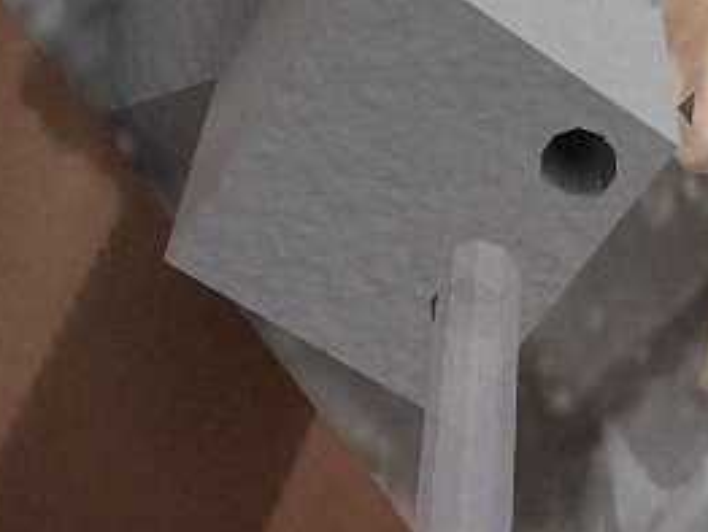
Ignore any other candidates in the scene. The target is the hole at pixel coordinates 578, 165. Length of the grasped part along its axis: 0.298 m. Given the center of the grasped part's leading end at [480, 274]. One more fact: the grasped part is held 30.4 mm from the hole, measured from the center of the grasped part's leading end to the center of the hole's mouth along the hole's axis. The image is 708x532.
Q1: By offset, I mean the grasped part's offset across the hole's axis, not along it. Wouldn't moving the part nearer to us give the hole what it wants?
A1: No
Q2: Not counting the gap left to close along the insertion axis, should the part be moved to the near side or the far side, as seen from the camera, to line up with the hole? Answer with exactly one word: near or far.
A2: far
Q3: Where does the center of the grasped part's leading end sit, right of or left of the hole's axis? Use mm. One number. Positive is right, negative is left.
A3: -9.3
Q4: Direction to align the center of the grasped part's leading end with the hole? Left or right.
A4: right
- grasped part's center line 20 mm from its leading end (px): [472, 401]
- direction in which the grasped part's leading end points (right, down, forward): [-0.04, -0.65, 0.76]
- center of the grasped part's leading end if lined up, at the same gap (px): [586, 319]
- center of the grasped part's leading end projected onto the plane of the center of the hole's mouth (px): [486, 123]
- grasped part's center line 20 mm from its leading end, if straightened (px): [475, 400]
